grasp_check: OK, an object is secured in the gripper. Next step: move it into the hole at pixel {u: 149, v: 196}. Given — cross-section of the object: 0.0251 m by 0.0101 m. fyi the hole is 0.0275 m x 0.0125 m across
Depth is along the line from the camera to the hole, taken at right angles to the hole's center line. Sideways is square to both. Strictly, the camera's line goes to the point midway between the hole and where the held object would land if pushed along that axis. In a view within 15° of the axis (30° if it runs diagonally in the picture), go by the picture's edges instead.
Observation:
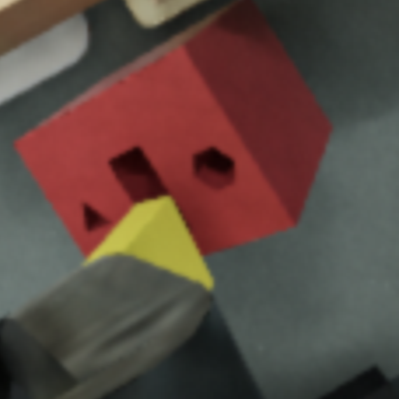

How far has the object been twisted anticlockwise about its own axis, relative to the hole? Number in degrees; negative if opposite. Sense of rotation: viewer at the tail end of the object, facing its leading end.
-7
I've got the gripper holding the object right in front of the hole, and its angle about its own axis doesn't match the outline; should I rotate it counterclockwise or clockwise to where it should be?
Rotate it 7° counterclockwise.
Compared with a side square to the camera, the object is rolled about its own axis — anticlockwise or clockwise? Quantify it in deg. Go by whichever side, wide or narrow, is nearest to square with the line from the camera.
34° clockwise
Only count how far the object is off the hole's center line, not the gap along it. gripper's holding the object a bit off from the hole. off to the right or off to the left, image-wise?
to the right
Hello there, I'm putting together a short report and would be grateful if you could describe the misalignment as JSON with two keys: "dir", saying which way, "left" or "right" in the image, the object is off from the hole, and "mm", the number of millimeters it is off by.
{"dir": "right", "mm": 12}
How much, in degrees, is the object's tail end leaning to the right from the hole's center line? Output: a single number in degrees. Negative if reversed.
-1
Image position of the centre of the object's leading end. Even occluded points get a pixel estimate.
(176, 241)
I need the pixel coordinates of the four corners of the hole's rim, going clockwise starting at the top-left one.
(106, 161), (139, 145), (194, 232), (158, 244)
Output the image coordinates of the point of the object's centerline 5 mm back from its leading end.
(168, 252)
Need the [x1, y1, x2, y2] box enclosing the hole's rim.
[106, 145, 194, 244]
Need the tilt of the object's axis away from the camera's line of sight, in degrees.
42
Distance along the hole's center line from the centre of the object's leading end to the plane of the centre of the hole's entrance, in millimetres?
12 mm
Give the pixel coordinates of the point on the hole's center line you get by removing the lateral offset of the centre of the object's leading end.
(130, 219)
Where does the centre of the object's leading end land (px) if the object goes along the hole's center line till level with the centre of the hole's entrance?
(193, 216)
